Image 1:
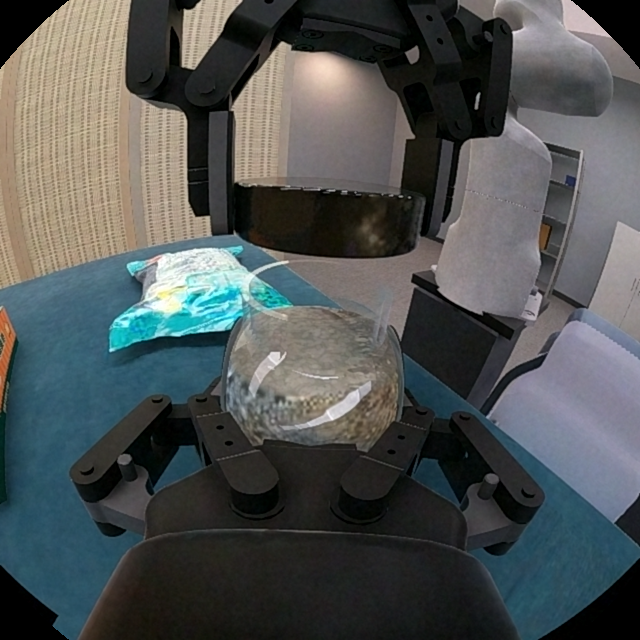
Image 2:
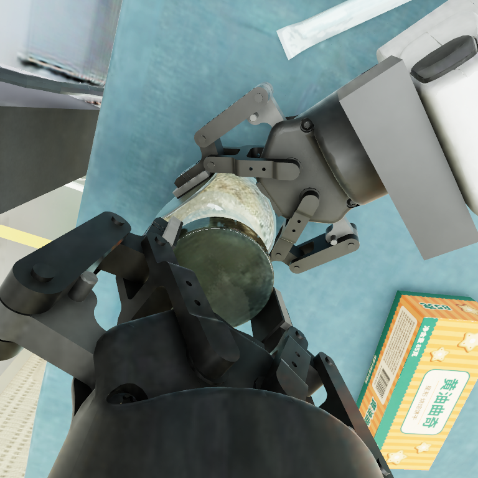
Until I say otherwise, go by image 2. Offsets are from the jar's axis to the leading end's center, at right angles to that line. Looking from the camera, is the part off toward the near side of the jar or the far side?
Near side
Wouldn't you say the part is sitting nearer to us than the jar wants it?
Yes
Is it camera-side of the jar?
Yes.
